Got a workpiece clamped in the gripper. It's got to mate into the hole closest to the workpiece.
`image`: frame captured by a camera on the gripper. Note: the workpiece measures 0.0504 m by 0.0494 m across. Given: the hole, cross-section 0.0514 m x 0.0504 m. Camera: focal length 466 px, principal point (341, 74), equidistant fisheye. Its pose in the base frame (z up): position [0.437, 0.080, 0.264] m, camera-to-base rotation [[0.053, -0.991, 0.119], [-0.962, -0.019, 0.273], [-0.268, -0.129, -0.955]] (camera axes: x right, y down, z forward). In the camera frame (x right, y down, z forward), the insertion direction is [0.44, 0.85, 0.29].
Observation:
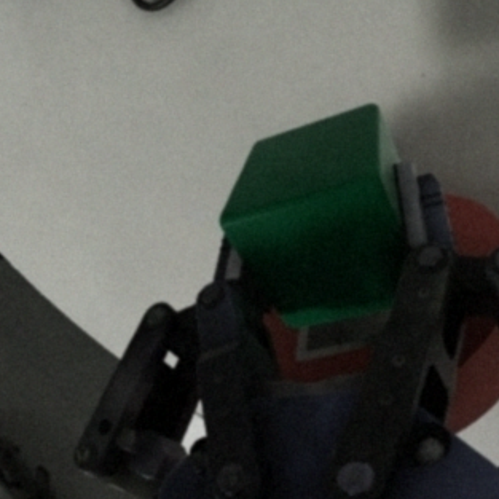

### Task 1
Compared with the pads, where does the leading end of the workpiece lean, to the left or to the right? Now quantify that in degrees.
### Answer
3 degrees right
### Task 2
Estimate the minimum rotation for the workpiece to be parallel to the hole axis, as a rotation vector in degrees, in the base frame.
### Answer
[-2, -1, 4]
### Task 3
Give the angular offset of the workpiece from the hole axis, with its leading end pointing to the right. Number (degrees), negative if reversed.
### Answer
-4
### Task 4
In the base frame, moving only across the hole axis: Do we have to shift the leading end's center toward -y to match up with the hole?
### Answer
No
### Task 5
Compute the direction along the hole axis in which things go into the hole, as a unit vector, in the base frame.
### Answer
[-0.79, -0.36, -0.50]
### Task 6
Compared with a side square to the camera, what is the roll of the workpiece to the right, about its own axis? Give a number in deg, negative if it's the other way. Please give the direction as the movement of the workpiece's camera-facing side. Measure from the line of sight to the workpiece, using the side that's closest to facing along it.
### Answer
-20
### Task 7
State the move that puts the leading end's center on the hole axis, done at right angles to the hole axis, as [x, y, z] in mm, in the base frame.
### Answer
[0.7, 2.4, -2.9]
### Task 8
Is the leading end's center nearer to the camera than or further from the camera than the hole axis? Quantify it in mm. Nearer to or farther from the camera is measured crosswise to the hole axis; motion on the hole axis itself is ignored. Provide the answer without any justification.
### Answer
4 mm nearer
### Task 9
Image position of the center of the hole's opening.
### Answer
(370, 286)
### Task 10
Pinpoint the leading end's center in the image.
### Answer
(359, 267)
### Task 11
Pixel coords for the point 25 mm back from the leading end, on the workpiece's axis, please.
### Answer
(333, 216)
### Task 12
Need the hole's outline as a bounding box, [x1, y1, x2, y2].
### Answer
[305, 224, 438, 351]
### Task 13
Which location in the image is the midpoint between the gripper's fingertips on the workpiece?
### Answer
(333, 193)
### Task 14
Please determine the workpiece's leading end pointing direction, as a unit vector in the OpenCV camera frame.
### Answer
[0.37, 0.88, 0.29]
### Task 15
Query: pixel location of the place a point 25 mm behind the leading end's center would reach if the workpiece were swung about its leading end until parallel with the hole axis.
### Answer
(328, 218)
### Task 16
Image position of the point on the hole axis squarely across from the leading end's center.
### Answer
(355, 262)
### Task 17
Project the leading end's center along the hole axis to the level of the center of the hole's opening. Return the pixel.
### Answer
(374, 290)
